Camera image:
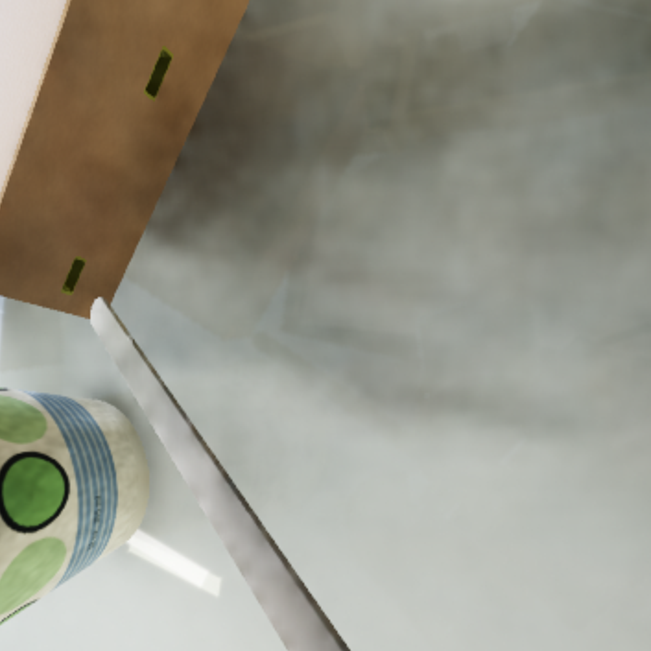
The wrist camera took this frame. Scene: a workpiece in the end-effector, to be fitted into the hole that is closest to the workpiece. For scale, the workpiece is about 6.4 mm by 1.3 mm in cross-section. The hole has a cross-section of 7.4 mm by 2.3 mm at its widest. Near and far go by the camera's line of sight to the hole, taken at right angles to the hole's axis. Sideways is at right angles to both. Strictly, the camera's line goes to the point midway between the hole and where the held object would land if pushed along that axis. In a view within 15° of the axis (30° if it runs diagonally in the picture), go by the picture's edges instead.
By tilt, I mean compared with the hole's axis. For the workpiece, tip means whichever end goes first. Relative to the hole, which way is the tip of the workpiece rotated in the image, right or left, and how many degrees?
Right, 5 degrees
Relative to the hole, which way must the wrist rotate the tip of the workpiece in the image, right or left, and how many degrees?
Left, 5 degrees
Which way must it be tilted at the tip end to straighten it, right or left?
left
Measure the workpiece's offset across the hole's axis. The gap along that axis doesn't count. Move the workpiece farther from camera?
No
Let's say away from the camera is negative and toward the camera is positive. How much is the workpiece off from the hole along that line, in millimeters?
-4.8 mm
